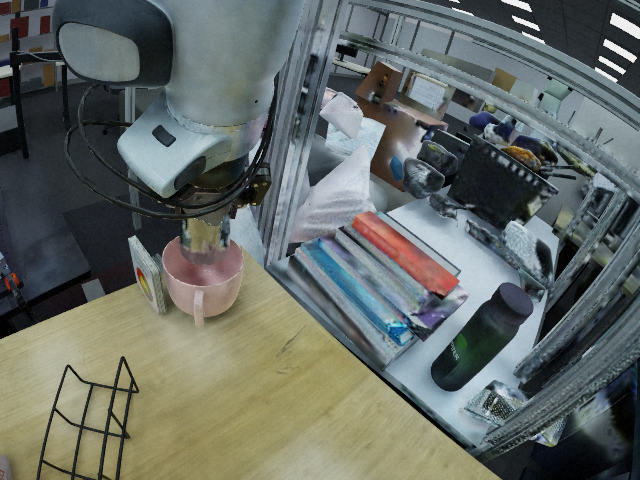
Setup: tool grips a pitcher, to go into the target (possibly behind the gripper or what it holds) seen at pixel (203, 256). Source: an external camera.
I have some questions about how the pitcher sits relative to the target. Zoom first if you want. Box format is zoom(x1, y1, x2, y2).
zoom(130, 200, 270, 340)
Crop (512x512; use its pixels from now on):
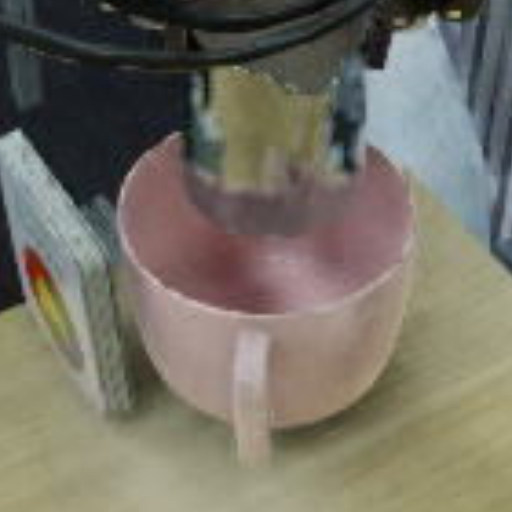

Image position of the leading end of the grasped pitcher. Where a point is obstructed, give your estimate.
(271, 165)

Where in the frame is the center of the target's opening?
(267, 204)

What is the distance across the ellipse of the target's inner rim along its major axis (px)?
290

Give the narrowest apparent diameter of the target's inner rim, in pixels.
199

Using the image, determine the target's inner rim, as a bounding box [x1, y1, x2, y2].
[122, 114, 412, 313]

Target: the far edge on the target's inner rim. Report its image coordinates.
(267, 113)

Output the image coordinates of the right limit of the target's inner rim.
(412, 205)

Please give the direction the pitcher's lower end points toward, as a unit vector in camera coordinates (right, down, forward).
[-0.28, 0.68, 0.68]

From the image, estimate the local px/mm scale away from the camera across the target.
1.6

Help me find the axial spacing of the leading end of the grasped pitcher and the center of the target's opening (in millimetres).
13.1

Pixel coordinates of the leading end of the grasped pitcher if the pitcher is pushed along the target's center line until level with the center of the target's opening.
(271, 189)

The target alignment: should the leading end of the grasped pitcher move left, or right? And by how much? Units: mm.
1.9 mm left

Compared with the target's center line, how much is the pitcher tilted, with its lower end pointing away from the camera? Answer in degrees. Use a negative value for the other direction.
8

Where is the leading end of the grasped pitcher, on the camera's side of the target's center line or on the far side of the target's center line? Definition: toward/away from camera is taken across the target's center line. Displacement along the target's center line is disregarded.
Far side

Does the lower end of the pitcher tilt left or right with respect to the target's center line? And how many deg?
1° left
